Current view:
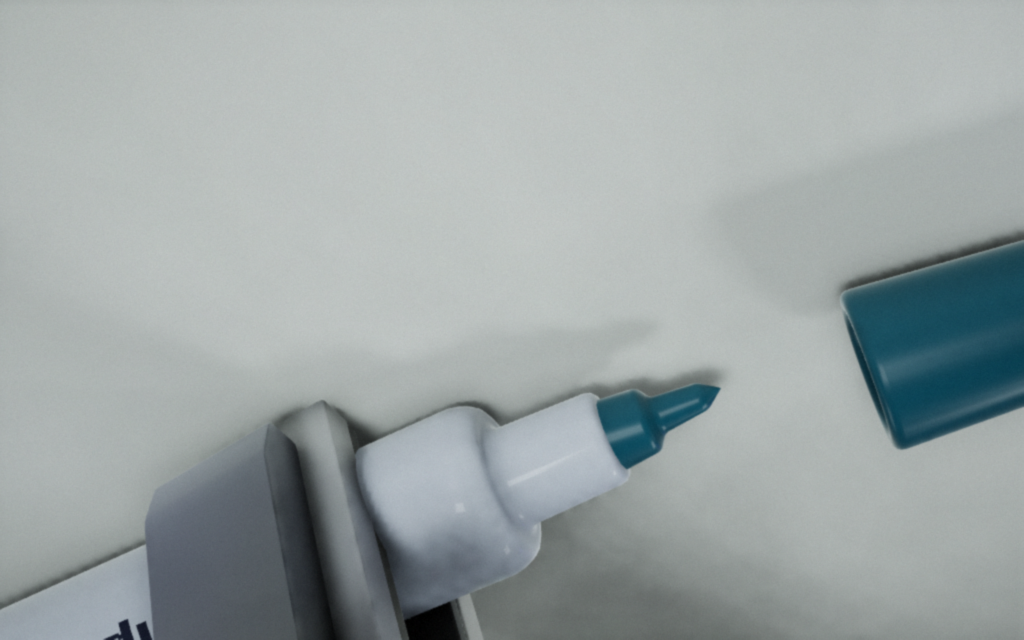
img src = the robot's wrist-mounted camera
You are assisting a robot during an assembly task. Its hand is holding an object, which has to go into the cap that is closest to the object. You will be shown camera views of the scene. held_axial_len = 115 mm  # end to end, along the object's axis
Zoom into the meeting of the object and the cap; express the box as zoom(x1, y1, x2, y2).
zoom(434, 40, 1024, 630)
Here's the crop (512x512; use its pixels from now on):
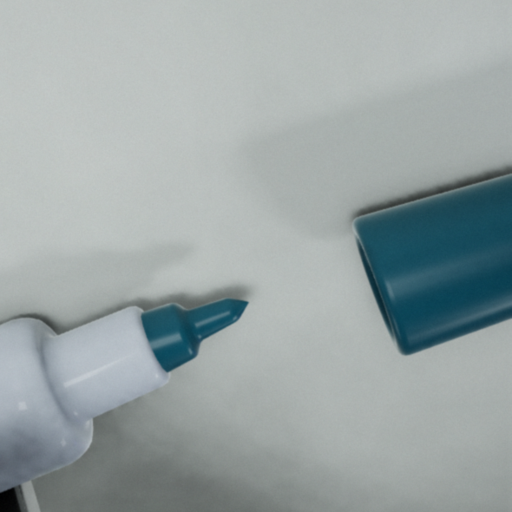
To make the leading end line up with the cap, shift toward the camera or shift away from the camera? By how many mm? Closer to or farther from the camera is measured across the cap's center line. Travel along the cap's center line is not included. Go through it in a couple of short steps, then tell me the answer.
Leading end at (249, 302), cap at (374, 288)
Gap along the axis ≈ 13.6 mm
Pushed straight in, it lands at (364, 264)
Its miss has a component of 0.9 px away from the camera
Scale that way ≈ 0.47 px/mm
Offset = 0.9 / 0.47 = 1.9 mm
=> toward, 1.9 mm
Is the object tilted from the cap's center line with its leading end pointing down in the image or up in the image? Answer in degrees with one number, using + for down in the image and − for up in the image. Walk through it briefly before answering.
Leading end at (249, 302)
20 mm back along its center line: (94, 368)
If it were straight, that would be at (89, 354)
The difference has a component of 15.1 px down in the image
At about 8.38 px/mm, that's 15.1 / 8.38 = 1.8 mm
Its rear end leans asin(1.8 / 20) = 5° that way, so its leading end points up in the image
=> -5
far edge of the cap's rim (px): (371, 288)
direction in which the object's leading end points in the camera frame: [0.89, -0.41, -0.21]
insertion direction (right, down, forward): [0.92, -0.33, -0.22]
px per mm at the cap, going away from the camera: 0.5
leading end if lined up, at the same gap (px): (256, 325)
